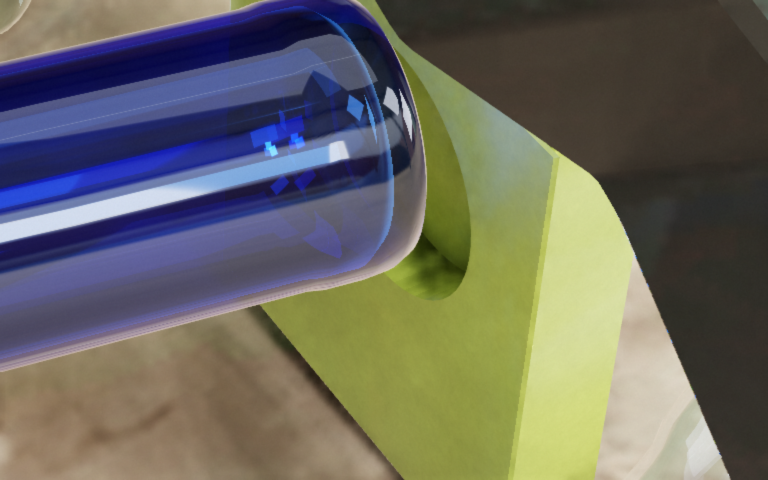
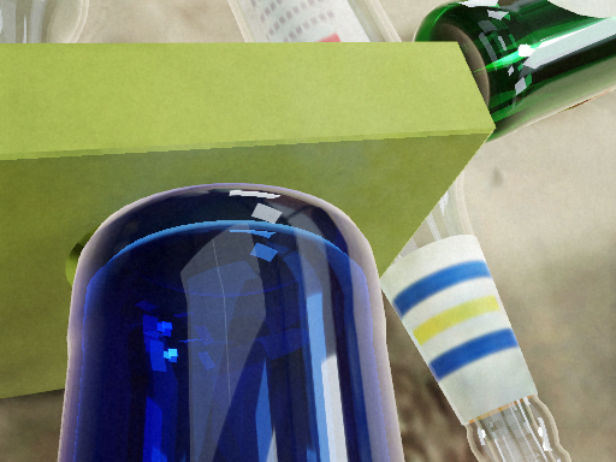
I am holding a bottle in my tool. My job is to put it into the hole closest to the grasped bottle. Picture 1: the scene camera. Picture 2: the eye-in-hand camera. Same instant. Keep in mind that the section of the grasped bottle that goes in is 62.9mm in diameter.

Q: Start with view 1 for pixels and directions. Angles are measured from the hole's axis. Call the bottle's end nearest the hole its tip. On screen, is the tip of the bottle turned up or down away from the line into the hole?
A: down

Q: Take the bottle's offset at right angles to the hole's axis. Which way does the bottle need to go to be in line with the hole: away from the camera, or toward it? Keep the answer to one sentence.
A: It needs to go away from the camera.

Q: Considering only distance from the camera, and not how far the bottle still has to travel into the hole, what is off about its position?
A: It is too close to the camera

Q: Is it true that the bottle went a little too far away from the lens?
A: No

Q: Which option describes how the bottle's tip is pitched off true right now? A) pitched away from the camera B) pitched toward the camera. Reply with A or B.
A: B

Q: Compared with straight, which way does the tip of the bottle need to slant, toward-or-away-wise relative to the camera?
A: Away from the camera

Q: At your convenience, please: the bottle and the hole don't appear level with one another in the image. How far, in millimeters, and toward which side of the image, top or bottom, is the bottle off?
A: Toward the top, 9 mm

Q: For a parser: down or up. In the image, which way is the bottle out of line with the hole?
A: up

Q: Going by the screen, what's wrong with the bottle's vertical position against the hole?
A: It's high
